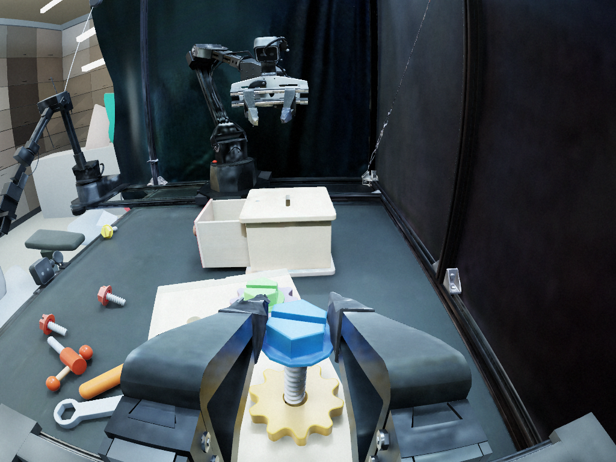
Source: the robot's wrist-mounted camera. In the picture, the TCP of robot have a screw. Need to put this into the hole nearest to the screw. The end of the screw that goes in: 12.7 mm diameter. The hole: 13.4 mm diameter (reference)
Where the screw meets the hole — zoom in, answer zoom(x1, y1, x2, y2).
zoom(240, 330, 340, 430)
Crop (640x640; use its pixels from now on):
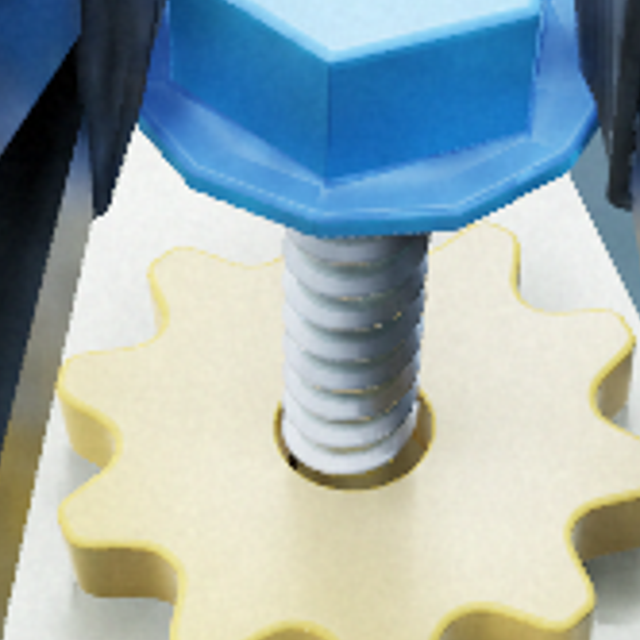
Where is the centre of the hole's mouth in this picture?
(353, 425)
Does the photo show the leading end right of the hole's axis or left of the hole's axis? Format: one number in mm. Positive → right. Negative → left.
-0.4
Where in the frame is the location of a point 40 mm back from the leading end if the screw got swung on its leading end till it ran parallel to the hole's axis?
(327, 122)
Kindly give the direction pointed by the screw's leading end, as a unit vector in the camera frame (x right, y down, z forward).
[-0.05, 0.91, 0.40]
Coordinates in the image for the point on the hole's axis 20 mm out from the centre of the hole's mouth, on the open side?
(344, 288)
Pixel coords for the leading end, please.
(348, 428)
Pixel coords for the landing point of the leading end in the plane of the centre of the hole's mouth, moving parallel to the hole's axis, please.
(349, 433)
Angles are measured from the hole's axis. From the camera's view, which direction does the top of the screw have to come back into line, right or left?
Left
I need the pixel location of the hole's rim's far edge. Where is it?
(349, 364)
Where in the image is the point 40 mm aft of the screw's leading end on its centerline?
(360, 114)
